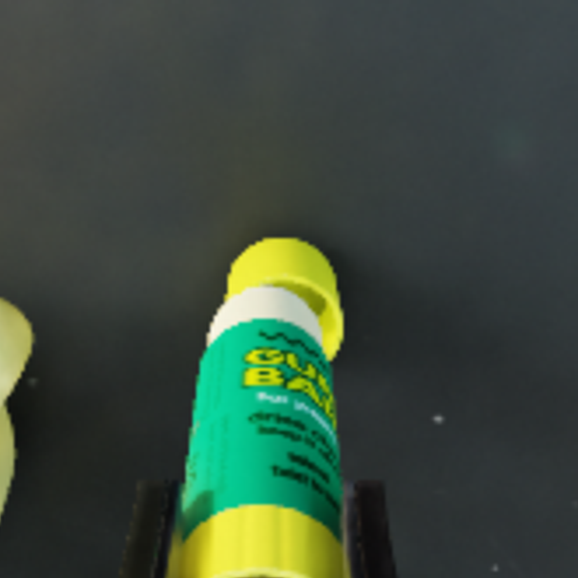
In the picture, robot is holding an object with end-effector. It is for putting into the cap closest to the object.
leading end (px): (265,331)
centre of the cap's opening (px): (283,330)
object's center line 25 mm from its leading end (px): (265,380)
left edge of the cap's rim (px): (230,331)
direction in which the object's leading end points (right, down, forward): [-0.01, -0.42, 0.91]
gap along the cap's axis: 15 mm
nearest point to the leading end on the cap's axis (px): (285,357)
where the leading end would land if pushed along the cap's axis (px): (265,305)
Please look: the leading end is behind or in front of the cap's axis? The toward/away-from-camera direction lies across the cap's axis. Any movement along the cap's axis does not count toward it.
in front
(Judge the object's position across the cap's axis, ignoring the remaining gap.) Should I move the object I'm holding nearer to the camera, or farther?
I should move it farther.
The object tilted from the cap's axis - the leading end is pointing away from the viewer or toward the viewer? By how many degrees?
0 deg
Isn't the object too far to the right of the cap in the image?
No
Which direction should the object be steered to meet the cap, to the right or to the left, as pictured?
It should be steered to the right.
